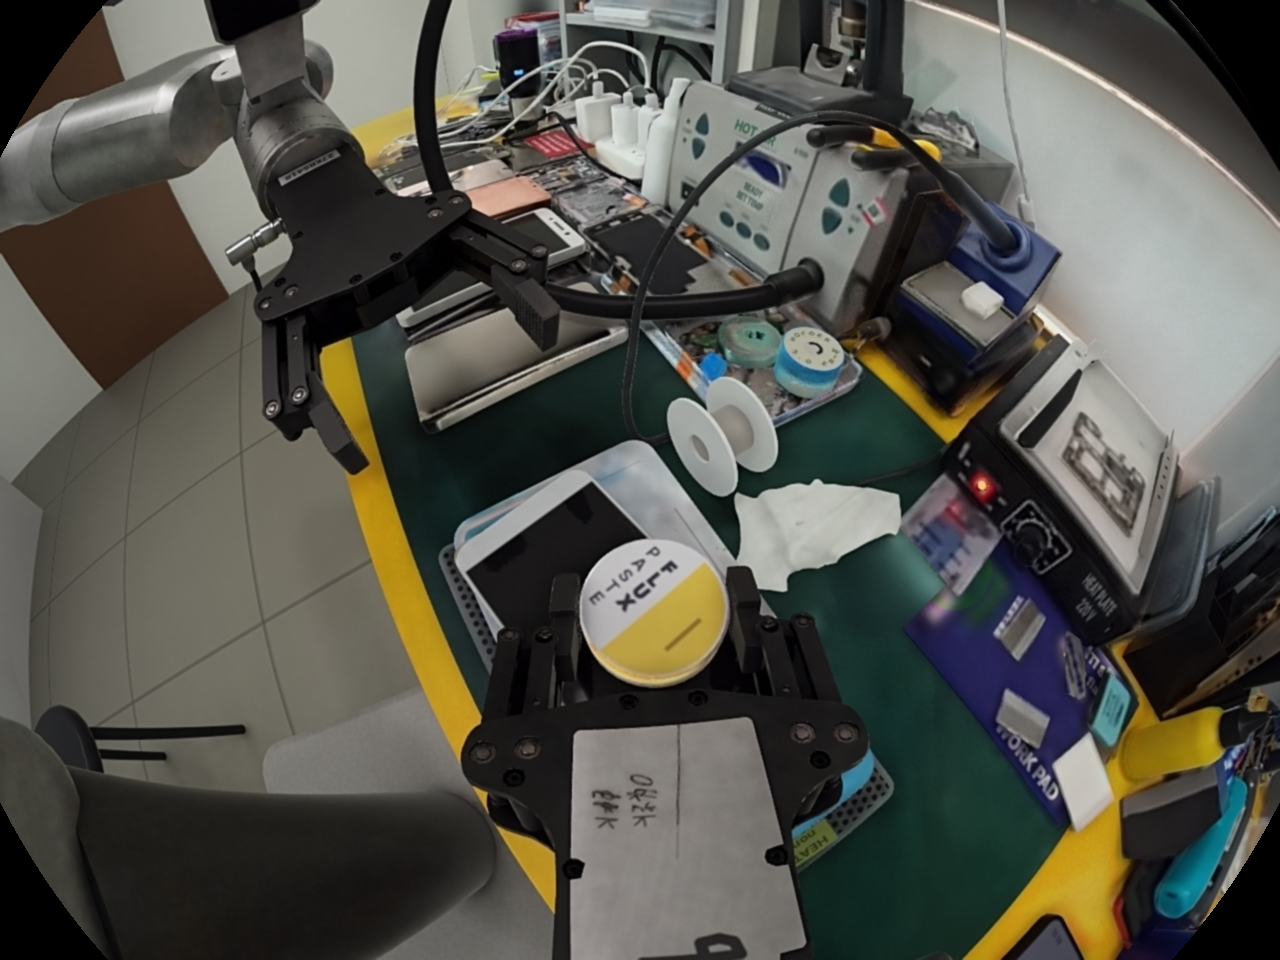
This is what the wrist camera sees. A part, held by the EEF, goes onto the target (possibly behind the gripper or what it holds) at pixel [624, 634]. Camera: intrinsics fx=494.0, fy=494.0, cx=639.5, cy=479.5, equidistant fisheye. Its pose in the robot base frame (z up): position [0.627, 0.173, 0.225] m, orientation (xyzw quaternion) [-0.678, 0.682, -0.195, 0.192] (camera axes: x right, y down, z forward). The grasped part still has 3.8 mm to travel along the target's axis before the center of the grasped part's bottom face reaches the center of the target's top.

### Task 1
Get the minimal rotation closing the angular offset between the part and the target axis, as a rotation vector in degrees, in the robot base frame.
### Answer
[1, -2, 0]
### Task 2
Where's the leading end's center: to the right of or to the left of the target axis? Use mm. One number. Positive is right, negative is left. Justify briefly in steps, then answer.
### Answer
Leading end at [654, 620], target at [624, 634]
Gap along the axis ≈ 3.8 mm
Pushed straight on, it lands at [653, 622]
Its miss has a component of 29.2 px right
Scale that way ≈ 2.83 px/mm
Offset = 29.2 / 2.83 = 10.3 mm
Answer: 10.3
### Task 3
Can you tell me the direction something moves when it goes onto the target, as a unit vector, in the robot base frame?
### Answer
[0.00, 0.00, -1.00]
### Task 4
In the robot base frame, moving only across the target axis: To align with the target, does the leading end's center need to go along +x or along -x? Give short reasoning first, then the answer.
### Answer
Move right ≈ -10.3 mm, along [-0.01, -1.00, 0.00]
Move toward the bottom of the picture ≈ 4.5 mm, along [-1.00, 0.01, 0.00]
x: -10.3 × -0.01 + 4.5 × -1.0 = -4.4 mm
Answer: -x
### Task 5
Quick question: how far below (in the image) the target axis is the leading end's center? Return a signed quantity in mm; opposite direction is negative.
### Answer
-4.5
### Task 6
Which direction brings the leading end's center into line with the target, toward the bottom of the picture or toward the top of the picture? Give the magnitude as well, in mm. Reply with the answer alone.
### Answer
4.5 mm down
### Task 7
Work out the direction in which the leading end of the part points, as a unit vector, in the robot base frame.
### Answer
[-0.04, -0.01, -1.00]
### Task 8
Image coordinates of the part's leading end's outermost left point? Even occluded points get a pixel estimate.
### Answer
[584, 619]
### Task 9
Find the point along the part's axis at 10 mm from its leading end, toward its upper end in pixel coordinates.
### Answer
[654, 610]
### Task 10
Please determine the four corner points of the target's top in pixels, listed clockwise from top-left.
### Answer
[447, 555], [581, 460], [825, 705], [683, 843]
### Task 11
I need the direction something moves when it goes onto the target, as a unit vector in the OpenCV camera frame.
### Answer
[0.00, 0.53, 0.85]
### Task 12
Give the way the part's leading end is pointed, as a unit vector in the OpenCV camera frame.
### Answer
[0.01, 0.56, 0.83]
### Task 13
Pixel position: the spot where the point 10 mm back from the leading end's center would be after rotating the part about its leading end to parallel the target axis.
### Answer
[654, 612]
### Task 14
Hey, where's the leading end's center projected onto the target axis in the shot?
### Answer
[624, 632]
